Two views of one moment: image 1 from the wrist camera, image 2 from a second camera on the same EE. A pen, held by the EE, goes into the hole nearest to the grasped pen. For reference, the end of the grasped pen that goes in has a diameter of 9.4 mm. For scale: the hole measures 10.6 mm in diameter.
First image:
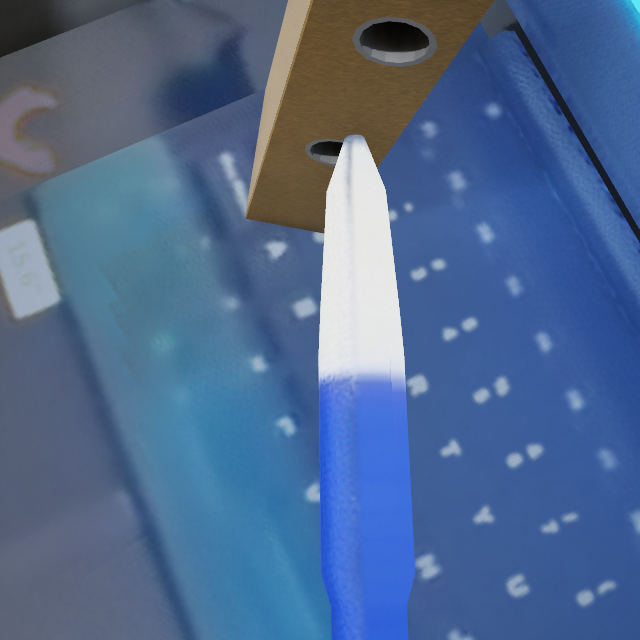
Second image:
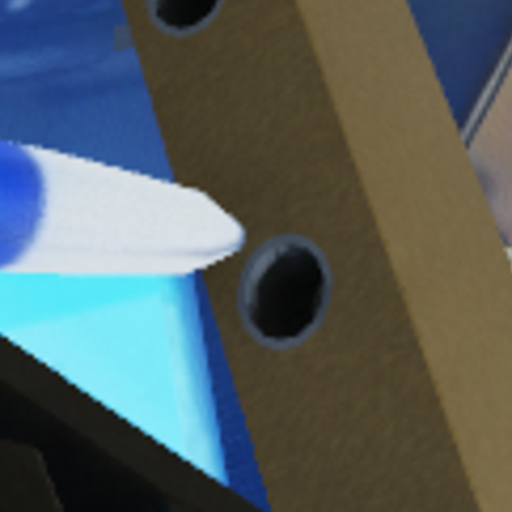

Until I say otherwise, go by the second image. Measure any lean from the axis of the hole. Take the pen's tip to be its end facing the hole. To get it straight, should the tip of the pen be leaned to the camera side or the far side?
Lean it 4° to the far side.
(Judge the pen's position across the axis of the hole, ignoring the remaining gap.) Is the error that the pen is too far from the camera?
No
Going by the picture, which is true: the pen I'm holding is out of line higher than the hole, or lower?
higher
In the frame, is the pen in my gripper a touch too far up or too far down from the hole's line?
up
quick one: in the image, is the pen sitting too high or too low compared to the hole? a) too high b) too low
a
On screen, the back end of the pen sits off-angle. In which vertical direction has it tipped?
Down
